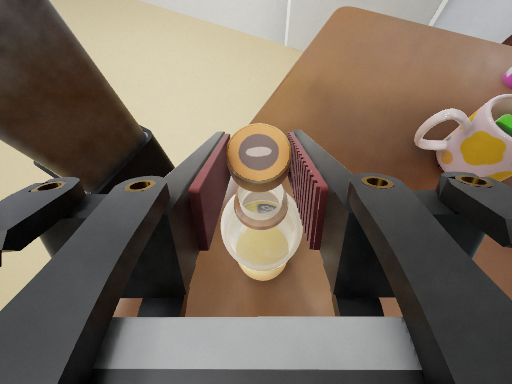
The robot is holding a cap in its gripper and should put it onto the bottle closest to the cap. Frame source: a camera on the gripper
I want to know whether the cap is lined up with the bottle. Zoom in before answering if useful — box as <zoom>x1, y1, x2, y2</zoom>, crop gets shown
<zoom>200, 100, 360, 260</zoom>
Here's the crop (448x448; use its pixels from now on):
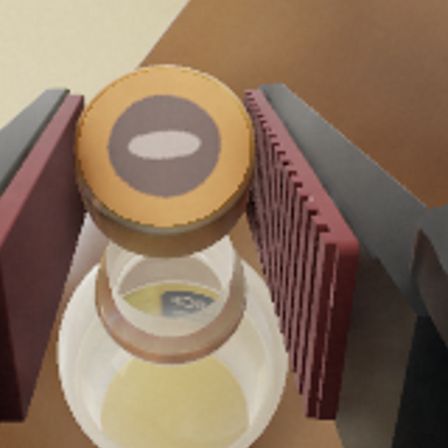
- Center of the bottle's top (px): (170, 280)
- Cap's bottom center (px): (165, 177)
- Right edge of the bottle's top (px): (246, 278)
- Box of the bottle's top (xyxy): [95, 215, 245, 352]
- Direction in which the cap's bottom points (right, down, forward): [0.03, 0.28, 0.96]
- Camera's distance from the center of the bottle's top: 13.7 cm
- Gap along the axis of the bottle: 0.026 m
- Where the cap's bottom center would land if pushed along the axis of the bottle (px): (167, 239)

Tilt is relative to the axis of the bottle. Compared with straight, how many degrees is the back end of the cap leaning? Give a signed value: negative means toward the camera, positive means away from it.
-10°

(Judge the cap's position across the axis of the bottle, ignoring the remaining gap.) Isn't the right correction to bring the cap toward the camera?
Yes

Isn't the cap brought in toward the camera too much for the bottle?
No
